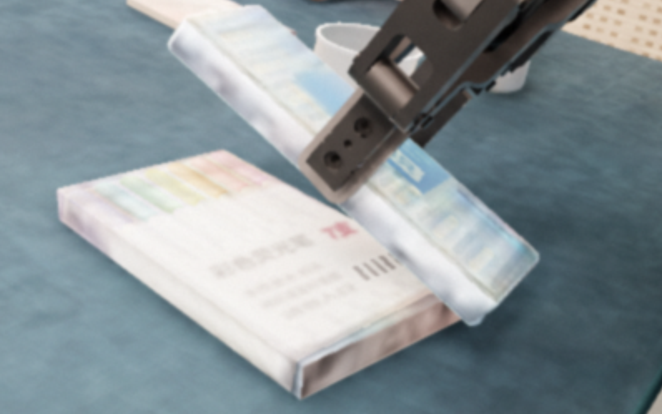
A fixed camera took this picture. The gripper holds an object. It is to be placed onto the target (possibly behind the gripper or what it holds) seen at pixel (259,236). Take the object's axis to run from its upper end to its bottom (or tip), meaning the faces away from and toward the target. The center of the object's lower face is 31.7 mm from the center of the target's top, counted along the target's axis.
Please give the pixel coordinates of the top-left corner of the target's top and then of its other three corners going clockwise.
(46, 187), (229, 147), (476, 285), (303, 366)

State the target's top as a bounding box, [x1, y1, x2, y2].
[46, 147, 476, 366]

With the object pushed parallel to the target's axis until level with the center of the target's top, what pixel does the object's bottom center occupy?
(331, 243)

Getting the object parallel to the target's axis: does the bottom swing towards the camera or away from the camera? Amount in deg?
towards, 7 deg

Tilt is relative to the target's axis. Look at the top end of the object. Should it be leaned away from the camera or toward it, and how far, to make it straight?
Away from the camera, 7 degrees

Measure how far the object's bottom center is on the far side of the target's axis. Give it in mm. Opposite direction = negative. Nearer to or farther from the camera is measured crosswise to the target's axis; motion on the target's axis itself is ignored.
5.0

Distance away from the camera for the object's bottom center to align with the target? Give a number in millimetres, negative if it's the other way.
-5.0

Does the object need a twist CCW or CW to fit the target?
It needs a 15° twist CW.

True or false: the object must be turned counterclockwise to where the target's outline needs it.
False

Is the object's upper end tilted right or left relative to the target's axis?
right

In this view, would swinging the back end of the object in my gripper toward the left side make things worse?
No
